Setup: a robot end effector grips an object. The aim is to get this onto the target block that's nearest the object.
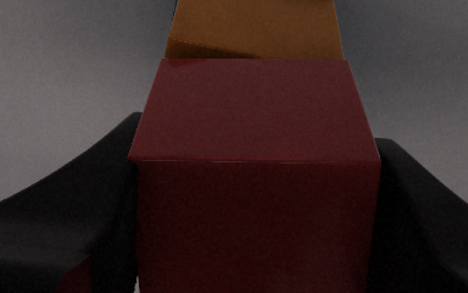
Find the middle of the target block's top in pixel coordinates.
(237,127)

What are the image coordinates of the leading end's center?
(252,139)

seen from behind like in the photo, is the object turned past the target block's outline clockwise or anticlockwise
anticlockwise

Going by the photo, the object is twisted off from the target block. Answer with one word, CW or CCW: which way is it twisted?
CCW

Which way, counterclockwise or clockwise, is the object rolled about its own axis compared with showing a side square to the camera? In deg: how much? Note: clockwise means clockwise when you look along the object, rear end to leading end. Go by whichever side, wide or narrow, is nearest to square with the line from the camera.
0°

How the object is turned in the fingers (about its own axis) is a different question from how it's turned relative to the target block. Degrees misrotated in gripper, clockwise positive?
-6°

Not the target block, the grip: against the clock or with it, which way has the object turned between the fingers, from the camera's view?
against

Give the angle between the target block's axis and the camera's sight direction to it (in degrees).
37°

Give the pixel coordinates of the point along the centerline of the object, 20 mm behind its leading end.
(251,190)

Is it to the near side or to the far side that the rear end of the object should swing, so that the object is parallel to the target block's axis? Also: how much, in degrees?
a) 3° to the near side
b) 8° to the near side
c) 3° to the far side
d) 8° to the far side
d

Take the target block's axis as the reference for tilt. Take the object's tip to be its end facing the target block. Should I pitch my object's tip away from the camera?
No.

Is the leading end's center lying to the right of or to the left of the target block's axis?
Right
